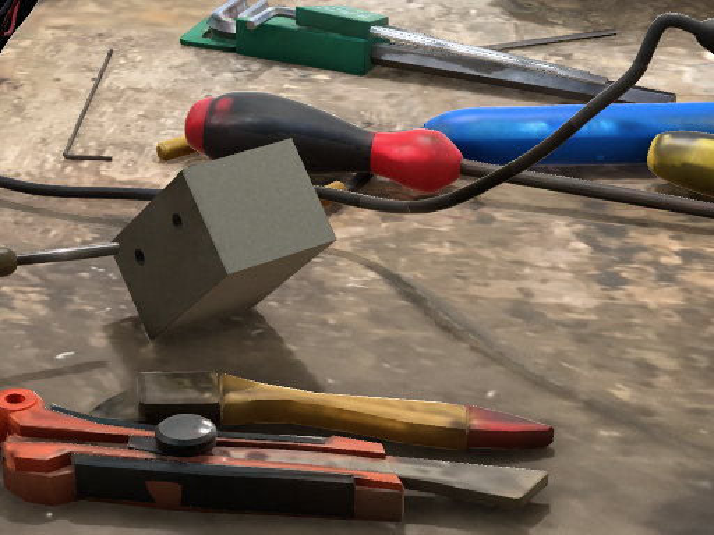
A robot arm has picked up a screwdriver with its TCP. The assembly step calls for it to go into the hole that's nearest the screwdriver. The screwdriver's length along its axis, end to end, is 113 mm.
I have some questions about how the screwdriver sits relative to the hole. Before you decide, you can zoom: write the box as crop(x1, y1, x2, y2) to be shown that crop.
crop(20, 160, 160, 300)
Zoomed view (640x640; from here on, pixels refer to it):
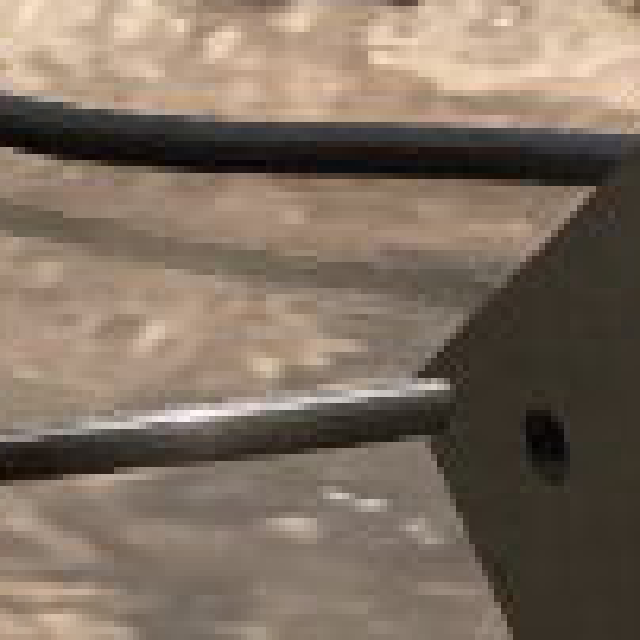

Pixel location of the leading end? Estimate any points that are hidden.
[452, 404]

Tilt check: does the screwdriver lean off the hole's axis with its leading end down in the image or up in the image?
down

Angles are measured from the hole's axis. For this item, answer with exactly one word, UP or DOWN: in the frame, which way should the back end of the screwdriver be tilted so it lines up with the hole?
DOWN

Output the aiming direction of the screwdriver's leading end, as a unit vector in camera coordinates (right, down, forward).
[0.91, -0.12, 0.39]

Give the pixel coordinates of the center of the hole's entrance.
[546, 445]

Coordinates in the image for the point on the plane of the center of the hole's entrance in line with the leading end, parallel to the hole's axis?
[536, 378]

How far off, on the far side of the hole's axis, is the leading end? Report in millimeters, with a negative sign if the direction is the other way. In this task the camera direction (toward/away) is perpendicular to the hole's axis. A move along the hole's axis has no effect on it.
-1.6

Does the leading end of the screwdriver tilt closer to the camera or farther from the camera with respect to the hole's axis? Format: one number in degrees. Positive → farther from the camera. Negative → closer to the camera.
-10

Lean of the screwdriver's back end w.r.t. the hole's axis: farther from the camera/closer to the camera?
farther
